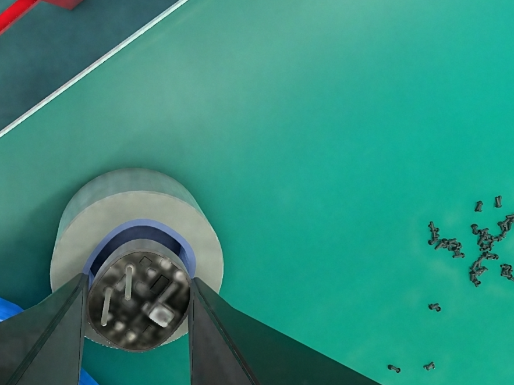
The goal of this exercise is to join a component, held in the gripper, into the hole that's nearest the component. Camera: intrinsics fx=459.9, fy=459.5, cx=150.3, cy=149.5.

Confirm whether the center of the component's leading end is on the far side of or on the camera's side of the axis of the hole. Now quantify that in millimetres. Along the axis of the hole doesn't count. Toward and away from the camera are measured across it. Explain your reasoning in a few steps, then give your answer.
Leading end at (139, 284), hole at (138, 274)
Gap along the axis ≈ 4.1 mm
Pushed straight in, it lands at (138, 276)
Its miss has a component of 2.0 px away from the camera
Scale that way ≈ 3.2 px/mm
Offset = 2.0 / 3.2 = 0.6 mm
Answer: 0.6 mm to the far side
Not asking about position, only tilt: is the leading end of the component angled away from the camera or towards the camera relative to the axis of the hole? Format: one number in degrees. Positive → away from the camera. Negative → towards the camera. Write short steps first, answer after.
Leading end at (139, 284)
20 mm back along its center line: (139, 321)
If it were straight, that would be at (147, 327)
The difference has a component of 7.0 px towards the camera
At about 3.79 px/mm, that's 7.0 / 3.79 = 1.8 mm
Its back end leans asin(1.8 / 20) = 5° that way, so its leading end points away from the camera
Answer: 5
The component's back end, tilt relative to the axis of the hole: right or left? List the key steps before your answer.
Leading end at (139, 284)
20 mm back along its center line: (139, 321)
If it were straight, that would be at (147, 327)
The difference has a component of 6.4 px left
At about 4.31 px/mm, that's 6.4 / 4.31 = 1.5 mm
Its back end leans asin(1.5 / 20) = 4° that way, so its leading end points right
Answer: Left
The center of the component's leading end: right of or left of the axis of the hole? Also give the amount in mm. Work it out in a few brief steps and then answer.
Leading end at (139, 284), hole at (138, 274)
Gap along the axis ≈ 4.1 mm
Pushed straight in, it lands at (138, 276)
Its miss has a component of 0.7 px left
Scale that way ≈ 3.53 px/mm
Offset = 0.7 / 3.53 = 0.2 mm
Answer: 0.2 mm left
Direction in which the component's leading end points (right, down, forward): [-0.02, -0.14, 0.99]
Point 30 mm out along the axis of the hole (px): (150, 340)
